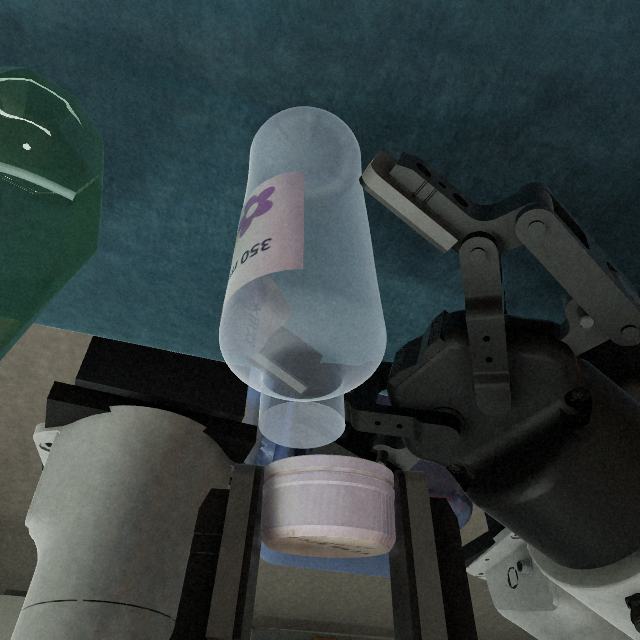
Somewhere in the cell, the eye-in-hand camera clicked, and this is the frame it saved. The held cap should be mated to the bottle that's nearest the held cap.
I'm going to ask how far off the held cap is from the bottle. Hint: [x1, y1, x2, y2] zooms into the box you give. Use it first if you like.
[110, 300, 440, 630]
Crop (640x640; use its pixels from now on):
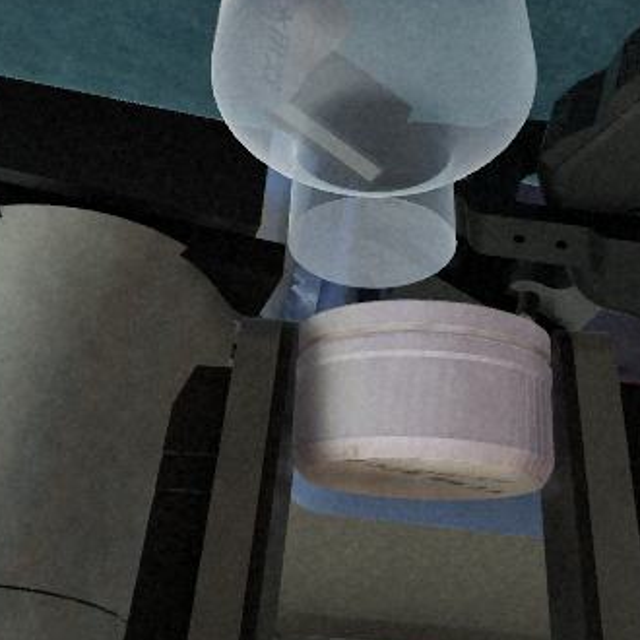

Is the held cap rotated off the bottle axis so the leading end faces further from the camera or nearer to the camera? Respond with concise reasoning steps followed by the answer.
If it were straight, the held cap would be seen about 63° from end-on
It's seen about 74° from end-on
Its rear end leans 74 - 63 = 11° further from the camera, so its leading end points nearer to the camera
=> nearer

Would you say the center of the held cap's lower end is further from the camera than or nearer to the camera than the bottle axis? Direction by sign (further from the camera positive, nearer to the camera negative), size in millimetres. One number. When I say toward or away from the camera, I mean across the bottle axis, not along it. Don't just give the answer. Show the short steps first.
Leading end at (424, 339), bottle at (372, 244)
Gap along the axis ≈ 18.8 mm
Pushed straight on, it lands at (422, 218)
Its miss has a component of 26.7 px nearer to the camera
Scale that way ≈ 3.8 px/mm
Offset = 26.7 / 3.8 = 7.0 mm
=> -7.0

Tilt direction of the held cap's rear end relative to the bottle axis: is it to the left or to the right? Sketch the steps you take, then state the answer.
Leading end at (424, 339)
10 mm back along its center line: (421, 419)
If it were straight, that would be at (424, 414)
The difference has a component of 2.9 px to the left
At about 8.01 px/mm, that's 2.9 / 8.01 = 0.4 mm
Its rear end leans asin(0.4 / 10) = 2° that way, so its leading end points to the right
=> left
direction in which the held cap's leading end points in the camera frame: [0.04, -0.84, 0.54]
